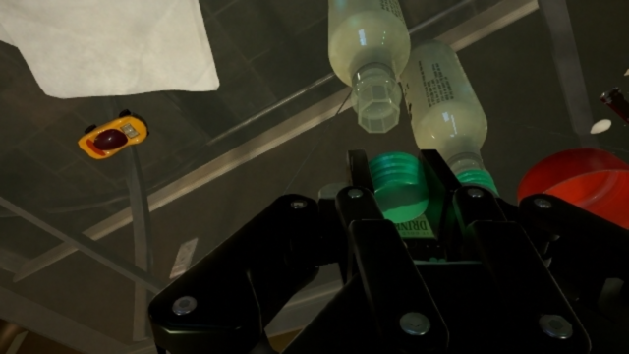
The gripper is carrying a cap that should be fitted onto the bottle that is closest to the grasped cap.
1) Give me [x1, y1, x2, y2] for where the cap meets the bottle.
[310, 50, 510, 250]
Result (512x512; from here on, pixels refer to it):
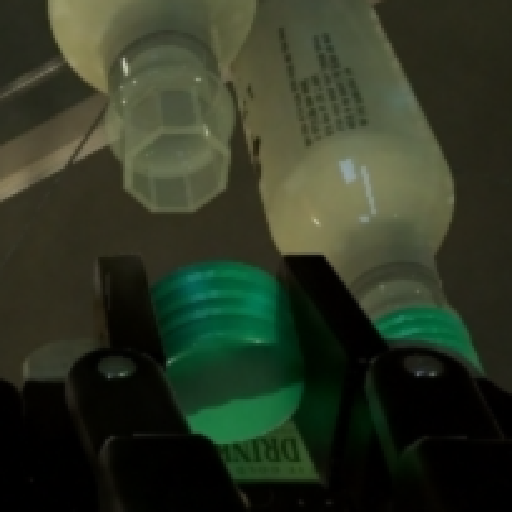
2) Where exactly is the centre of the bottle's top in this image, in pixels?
(176, 171)
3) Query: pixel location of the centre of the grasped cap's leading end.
(210, 316)
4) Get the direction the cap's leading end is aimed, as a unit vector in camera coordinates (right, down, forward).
[0.02, -0.71, 0.71]
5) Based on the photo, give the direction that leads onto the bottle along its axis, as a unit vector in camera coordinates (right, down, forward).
[0.03, -0.69, 0.72]
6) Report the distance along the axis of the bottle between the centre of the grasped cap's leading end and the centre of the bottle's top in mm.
32.6 mm
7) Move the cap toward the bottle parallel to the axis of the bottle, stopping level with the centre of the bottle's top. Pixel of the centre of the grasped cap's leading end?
(191, 197)
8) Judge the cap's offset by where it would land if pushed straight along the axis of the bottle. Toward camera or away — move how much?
6.5 mm toward the camera.
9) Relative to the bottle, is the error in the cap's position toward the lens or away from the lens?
Away from the lens
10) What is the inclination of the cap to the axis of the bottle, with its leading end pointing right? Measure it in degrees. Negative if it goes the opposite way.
0
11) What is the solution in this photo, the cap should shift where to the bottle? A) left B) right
A
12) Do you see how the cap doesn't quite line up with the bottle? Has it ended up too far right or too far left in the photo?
It's ended up too far right.
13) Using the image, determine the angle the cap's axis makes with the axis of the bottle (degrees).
1
